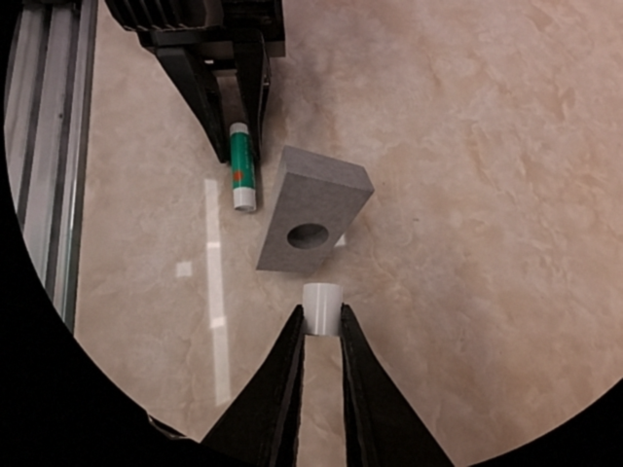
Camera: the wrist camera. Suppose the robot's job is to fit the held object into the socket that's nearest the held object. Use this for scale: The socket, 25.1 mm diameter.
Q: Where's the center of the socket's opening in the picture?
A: [308, 237]

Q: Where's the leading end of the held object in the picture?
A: [323, 286]

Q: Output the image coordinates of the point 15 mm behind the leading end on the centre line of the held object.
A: [322, 318]

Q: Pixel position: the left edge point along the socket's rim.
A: [287, 240]

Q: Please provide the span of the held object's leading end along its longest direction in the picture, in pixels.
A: 39

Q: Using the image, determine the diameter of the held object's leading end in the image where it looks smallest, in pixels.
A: 7

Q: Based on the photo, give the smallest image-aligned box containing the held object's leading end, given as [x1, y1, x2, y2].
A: [303, 283, 342, 289]

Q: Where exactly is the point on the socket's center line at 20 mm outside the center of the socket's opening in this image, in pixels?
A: [312, 266]

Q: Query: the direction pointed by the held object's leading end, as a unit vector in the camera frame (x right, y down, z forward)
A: [0.05, -0.91, 0.40]

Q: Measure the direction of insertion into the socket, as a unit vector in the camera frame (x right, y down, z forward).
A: [-0.12, -0.78, 0.62]

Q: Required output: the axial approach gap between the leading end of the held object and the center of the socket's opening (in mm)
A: 32.5

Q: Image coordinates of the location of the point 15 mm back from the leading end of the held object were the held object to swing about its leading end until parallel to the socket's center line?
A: [328, 317]

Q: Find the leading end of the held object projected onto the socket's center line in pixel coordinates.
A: [315, 288]

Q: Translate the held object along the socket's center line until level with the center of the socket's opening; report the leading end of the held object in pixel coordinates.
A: [314, 235]

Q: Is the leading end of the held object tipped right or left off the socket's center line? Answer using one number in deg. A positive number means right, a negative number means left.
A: 11.0

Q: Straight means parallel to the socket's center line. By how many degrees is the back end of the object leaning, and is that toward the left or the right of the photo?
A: 11.0°, toward the left.

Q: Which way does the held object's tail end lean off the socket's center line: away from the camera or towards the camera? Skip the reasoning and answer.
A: Away

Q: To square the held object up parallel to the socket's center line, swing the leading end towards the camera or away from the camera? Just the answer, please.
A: Away
